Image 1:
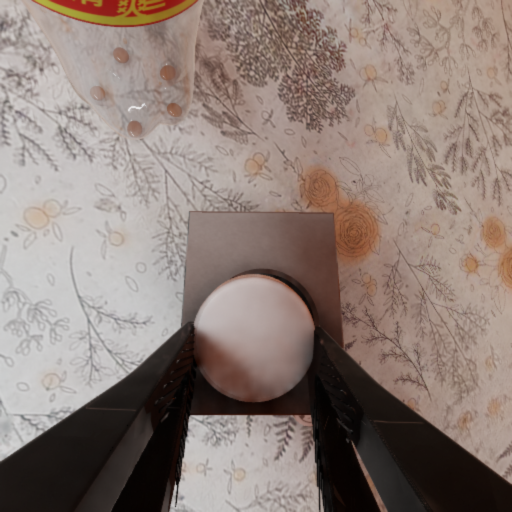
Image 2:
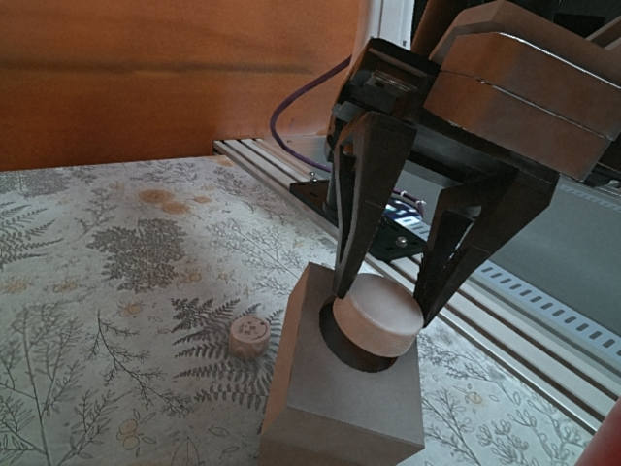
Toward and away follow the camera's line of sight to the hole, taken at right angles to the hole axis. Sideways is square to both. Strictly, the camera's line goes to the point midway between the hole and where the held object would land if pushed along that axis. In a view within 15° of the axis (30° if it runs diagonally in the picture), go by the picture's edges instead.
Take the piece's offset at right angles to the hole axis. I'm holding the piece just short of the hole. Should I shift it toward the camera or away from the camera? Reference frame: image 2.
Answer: I should shift it toward the camera.

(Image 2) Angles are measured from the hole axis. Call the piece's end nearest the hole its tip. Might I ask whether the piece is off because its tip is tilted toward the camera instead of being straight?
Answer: Yes

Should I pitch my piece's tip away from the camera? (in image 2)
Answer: Yes.

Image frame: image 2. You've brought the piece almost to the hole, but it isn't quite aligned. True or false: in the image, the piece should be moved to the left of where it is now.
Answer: True

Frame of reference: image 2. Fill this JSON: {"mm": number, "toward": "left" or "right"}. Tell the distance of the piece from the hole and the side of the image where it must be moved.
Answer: {"mm": 1.7, "toward": "left"}
